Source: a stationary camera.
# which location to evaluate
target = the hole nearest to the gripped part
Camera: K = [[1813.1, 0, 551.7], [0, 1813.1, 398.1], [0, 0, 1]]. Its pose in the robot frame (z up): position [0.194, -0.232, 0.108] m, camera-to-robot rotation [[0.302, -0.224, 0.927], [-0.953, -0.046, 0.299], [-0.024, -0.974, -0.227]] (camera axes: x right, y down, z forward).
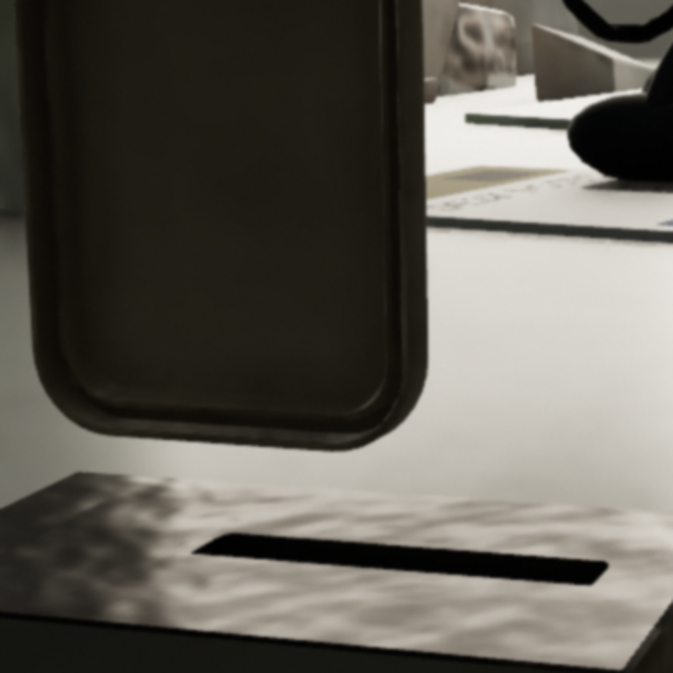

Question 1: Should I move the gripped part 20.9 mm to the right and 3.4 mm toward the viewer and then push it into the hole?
No. Tilt the gripped part's back end 3° toward the viewer, pivoting on its leading end. Then make that move, and slide it straight in.

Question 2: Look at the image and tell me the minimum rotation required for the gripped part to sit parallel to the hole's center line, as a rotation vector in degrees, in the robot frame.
[0, -3, 0]

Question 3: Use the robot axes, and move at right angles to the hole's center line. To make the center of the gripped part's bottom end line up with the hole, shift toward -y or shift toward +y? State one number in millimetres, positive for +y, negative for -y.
-20.4

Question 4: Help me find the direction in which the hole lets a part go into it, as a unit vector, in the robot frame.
[0.00, 0.00, -1.00]

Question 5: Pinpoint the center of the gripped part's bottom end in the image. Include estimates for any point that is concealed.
(232, 439)

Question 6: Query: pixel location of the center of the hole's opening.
(398, 557)

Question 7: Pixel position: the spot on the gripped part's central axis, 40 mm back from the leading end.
(221, 133)

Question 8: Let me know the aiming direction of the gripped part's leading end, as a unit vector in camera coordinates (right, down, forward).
[0.00, 0.98, 0.17]

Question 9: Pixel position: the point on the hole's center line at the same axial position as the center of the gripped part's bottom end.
(392, 437)

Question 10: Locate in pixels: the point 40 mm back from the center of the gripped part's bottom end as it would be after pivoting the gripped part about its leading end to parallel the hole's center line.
(212, 134)

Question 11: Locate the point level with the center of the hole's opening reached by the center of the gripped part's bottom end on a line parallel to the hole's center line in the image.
(240, 560)
